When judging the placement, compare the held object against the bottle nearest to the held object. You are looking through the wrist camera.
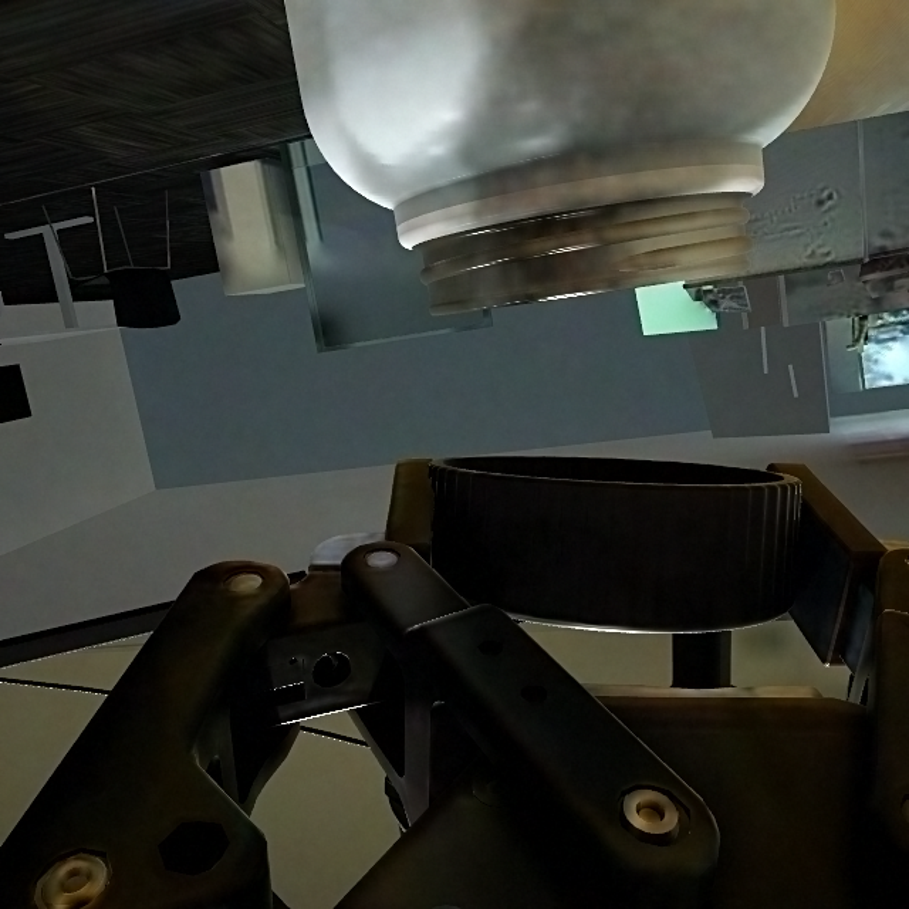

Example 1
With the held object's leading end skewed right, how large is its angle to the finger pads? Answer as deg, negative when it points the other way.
1
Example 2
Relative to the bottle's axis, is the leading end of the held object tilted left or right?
Right
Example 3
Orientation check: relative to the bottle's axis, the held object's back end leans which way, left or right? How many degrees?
Left, 9 degrees
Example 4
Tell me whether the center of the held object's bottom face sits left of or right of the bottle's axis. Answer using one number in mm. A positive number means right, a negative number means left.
0.5
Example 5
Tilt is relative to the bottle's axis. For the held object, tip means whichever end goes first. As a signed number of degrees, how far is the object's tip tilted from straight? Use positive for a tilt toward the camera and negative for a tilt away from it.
-8°
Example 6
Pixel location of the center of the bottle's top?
[585, 293]
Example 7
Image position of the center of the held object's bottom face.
[607, 467]
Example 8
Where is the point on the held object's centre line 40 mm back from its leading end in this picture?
[598, 675]
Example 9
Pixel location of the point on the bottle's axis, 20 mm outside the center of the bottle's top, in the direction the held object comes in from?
[597, 400]
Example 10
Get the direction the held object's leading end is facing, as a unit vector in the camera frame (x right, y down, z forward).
[0.03, -1.00, -0.06]
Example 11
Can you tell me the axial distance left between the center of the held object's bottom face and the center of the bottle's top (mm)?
32.5 mm
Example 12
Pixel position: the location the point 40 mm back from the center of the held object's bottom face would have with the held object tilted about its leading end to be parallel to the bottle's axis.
[630, 664]
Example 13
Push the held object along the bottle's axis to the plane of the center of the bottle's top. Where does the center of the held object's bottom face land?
[588, 293]
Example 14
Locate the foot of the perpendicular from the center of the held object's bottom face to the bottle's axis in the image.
[604, 464]
